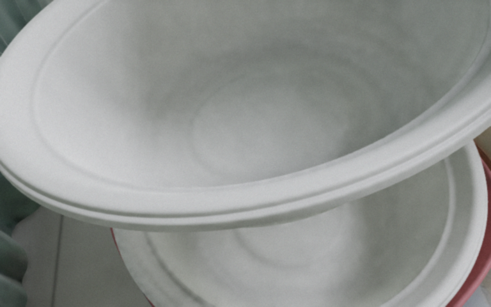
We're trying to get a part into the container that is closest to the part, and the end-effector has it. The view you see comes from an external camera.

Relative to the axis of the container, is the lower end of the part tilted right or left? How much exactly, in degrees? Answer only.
Right, 8°
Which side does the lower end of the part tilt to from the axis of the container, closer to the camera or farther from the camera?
Closer
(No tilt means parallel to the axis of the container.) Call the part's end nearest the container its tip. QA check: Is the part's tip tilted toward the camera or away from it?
The tip is tilted 10° toward the camera.
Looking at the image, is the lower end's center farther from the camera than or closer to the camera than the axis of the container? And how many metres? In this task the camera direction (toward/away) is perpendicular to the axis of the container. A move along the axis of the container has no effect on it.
Farther, 0.002 m
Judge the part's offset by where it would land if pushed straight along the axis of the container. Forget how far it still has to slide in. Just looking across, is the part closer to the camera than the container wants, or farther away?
farther away
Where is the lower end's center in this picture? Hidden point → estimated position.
(270, 118)
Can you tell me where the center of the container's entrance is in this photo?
(288, 158)
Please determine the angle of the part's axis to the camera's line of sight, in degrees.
49°
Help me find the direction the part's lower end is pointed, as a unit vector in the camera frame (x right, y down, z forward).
[0.23, 0.67, 0.70]
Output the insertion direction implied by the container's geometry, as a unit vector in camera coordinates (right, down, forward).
[0.09, 0.56, 0.83]
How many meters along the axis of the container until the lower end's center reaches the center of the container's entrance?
0.022 m
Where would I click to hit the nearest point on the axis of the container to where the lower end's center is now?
(288, 122)
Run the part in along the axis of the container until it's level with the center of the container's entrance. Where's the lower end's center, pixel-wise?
(273, 154)
